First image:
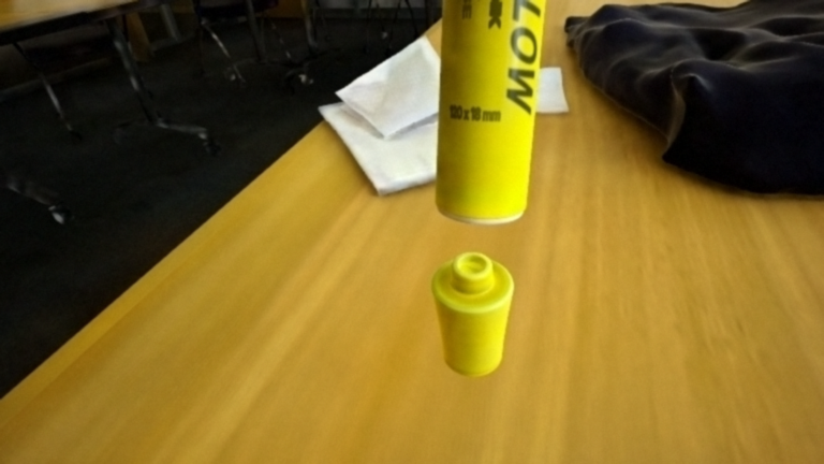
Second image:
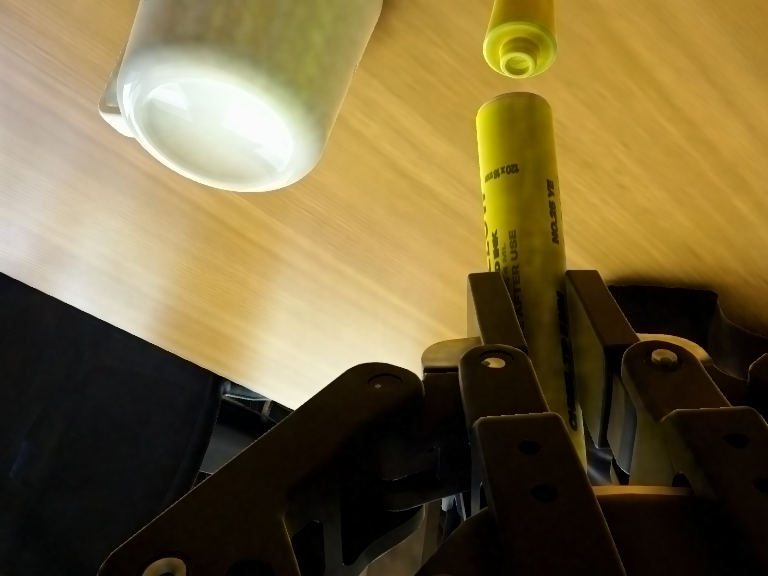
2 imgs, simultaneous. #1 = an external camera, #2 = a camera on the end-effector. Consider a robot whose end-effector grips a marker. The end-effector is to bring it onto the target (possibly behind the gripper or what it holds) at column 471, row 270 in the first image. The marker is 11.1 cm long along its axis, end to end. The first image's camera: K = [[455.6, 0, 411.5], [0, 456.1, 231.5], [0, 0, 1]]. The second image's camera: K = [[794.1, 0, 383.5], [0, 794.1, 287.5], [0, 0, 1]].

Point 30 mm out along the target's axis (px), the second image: (509, 152)
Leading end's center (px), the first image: (479, 209)
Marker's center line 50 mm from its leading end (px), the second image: (530, 306)
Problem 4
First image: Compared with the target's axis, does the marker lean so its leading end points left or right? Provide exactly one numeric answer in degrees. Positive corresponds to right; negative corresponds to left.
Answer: -3
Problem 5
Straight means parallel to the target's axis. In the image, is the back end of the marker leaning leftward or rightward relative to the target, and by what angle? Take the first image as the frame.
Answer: Rightward, 3°
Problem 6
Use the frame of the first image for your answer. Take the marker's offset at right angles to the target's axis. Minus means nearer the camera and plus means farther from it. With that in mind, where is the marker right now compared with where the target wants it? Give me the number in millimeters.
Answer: +1 mm
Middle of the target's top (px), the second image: (518, 60)
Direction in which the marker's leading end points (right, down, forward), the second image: [-0.02, -0.94, 0.35]
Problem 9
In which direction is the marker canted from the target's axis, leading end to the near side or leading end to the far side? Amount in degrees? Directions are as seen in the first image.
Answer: Near side, 14°
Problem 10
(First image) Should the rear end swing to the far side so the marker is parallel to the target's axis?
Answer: No
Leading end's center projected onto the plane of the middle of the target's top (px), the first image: (478, 267)
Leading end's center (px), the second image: (513, 111)
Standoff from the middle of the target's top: 15 mm
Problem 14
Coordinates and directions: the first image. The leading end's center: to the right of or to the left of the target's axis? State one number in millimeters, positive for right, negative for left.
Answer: 2
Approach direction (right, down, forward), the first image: [0.08, 0.81, 0.58]
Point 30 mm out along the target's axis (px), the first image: (471, 146)
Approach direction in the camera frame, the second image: [0.16, -0.85, 0.50]
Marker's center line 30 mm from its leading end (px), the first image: (490, 52)
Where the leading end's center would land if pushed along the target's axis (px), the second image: (518, 66)
